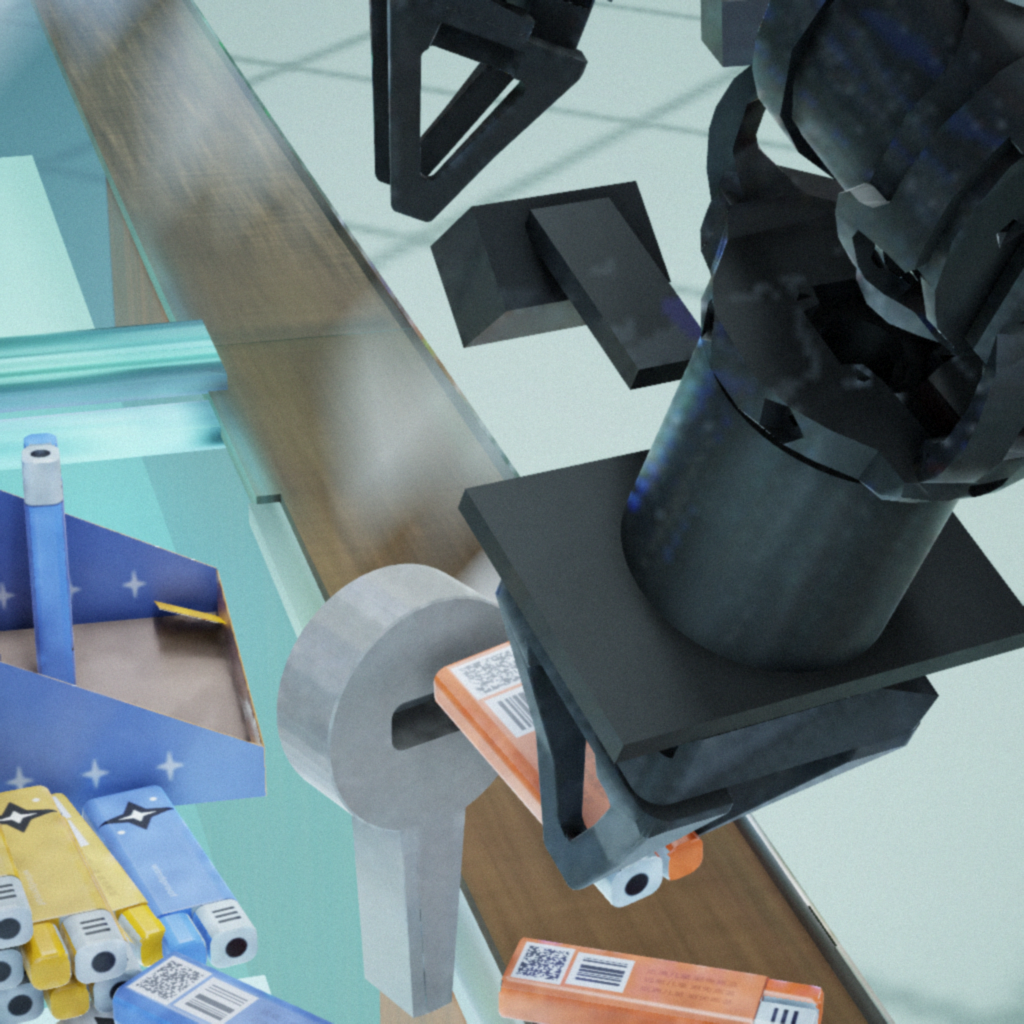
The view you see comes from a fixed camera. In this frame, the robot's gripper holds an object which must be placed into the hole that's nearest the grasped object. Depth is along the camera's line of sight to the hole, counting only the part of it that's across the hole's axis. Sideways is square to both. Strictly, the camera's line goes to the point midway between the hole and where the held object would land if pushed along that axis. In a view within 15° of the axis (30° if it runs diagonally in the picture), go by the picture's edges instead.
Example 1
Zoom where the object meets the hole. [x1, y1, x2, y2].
[360, 470, 810, 920]
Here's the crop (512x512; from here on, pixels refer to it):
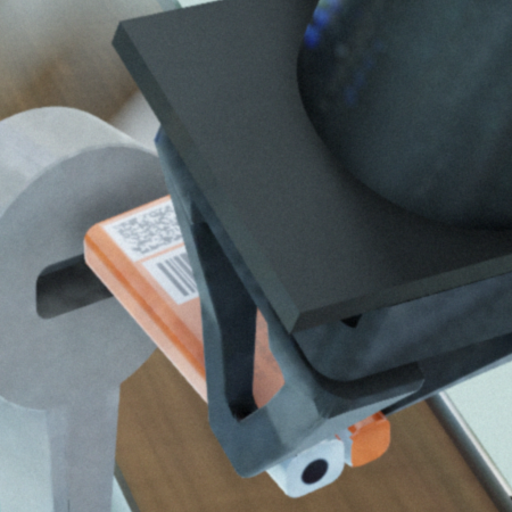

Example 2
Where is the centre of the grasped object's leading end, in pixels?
(134, 228)

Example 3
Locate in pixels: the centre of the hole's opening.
(85, 279)

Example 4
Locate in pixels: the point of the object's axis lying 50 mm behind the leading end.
(255, 364)

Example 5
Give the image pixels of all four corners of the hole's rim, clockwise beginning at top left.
(35, 269), (133, 236), (132, 289), (36, 323)

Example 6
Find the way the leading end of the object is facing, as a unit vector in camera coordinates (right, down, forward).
[-0.50, -0.50, 0.70]

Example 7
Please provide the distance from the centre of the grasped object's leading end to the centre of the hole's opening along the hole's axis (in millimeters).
13.7 mm

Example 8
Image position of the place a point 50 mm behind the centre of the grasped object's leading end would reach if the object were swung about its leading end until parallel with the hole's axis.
(281, 322)

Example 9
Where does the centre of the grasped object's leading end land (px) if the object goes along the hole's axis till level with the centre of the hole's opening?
(96, 204)

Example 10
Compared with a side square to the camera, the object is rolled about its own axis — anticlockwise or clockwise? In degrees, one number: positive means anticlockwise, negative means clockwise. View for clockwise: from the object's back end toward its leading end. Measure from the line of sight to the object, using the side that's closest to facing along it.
-29

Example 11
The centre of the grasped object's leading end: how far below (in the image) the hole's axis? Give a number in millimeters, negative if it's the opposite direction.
-15.0

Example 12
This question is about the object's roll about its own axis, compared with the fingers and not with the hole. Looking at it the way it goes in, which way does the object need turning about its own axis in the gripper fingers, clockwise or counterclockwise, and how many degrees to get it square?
10° clockwise

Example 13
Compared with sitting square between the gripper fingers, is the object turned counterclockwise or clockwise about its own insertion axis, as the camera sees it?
Counterclockwise

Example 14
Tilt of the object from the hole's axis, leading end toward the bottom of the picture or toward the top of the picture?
Up

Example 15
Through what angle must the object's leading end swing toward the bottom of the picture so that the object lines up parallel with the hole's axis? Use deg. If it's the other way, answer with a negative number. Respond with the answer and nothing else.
11

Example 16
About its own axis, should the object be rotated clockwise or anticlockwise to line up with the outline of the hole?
Clockwise

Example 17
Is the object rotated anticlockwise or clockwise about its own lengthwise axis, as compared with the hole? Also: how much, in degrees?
Anticlockwise, 9 degrees

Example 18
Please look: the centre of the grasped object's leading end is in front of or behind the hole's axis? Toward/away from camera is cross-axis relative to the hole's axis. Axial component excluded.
In front

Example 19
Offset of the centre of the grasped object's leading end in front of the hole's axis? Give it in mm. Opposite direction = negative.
9.6
